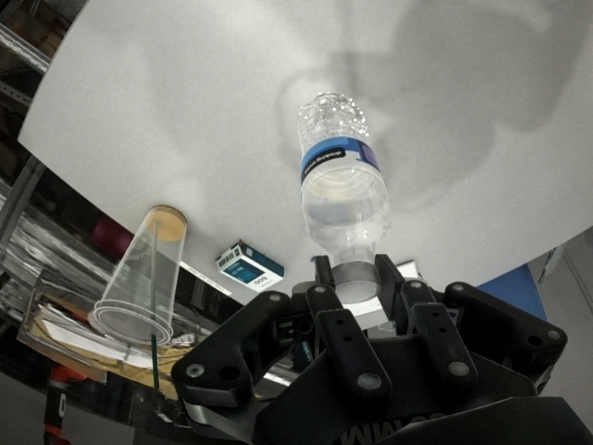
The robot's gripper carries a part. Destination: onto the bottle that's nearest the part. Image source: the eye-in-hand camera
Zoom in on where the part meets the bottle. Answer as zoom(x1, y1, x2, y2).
zoom(300, 220, 400, 320)
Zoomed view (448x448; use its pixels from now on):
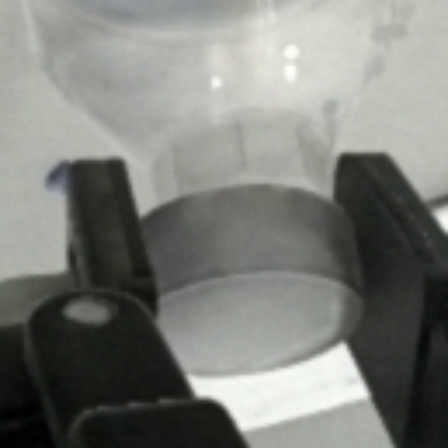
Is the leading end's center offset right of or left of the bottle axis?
Left
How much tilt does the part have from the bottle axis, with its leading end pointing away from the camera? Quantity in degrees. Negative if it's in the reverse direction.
-6
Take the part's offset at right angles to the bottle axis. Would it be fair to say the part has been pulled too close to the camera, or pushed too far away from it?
pulled
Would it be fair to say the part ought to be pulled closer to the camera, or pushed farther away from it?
pushed
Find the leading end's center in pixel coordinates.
(233, 243)
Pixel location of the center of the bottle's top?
(252, 222)
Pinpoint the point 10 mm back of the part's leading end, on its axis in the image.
(242, 316)
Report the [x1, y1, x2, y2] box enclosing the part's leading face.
[113, 179, 353, 297]
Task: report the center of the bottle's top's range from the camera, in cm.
17.9 cm
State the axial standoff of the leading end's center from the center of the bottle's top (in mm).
7.0 mm
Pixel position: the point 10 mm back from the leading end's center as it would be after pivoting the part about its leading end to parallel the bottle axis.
(243, 312)
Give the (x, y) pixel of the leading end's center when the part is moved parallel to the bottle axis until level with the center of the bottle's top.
(227, 197)
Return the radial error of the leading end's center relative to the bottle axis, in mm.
6.9 mm
